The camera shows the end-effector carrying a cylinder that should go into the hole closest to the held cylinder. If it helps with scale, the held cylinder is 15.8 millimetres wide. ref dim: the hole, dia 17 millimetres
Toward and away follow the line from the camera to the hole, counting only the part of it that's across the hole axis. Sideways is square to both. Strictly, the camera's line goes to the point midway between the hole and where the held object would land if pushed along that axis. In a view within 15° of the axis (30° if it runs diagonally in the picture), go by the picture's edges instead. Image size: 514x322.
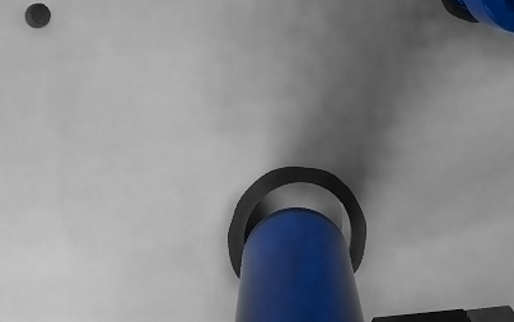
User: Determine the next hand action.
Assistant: Tilt the cylinder's back end 7° right, pivoting on its leading end. Shift the cylinder 1.6 mm right. Then slide it straight in.
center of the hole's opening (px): [298, 237]
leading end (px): [295, 260]
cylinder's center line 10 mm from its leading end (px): [297, 291]
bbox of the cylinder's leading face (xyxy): [242, 206, 349, 314]
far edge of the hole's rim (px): [317, 289]
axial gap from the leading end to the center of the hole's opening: 7.4 mm
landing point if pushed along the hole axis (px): [289, 241]
